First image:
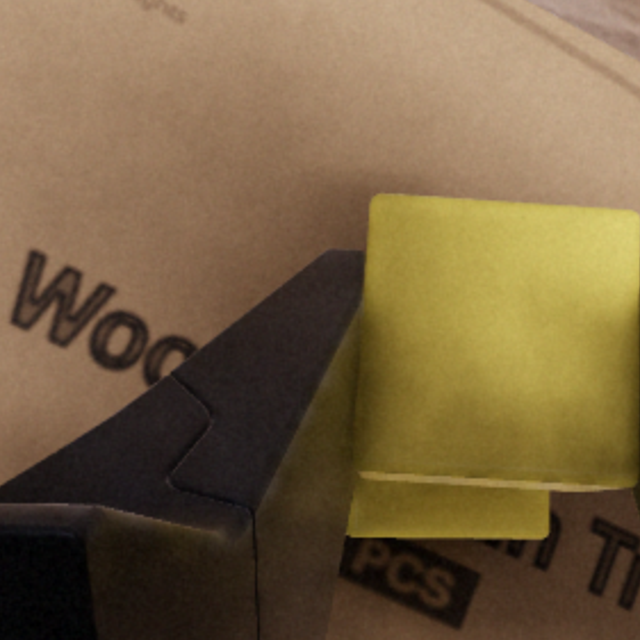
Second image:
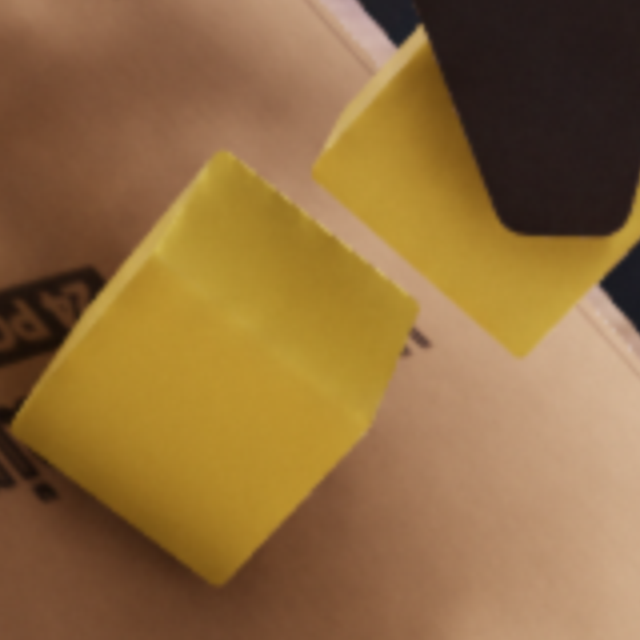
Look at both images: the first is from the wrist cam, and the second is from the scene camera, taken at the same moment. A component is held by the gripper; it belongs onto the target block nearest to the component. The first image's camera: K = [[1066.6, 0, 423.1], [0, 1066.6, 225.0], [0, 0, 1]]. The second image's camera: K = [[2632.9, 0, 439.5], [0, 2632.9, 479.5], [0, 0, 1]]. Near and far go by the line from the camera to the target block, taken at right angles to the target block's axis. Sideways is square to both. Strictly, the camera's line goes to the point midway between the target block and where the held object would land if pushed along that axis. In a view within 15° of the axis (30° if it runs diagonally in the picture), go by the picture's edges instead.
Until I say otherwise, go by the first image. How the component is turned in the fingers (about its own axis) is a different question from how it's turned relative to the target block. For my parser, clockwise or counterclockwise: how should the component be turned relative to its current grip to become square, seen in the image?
counterclockwise
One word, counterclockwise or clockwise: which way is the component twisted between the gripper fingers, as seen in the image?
clockwise
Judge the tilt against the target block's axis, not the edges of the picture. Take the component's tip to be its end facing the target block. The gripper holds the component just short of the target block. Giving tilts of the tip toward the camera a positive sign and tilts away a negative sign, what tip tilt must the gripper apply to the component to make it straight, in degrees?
+12°
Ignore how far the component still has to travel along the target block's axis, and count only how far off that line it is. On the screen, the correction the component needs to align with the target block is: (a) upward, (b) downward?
(b) downward
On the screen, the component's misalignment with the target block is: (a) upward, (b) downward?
(a) upward
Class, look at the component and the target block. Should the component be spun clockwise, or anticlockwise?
anticlockwise
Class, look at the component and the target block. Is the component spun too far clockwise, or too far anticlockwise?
clockwise
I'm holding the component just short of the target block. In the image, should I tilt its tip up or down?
Up
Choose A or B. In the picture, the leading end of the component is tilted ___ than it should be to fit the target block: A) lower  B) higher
A
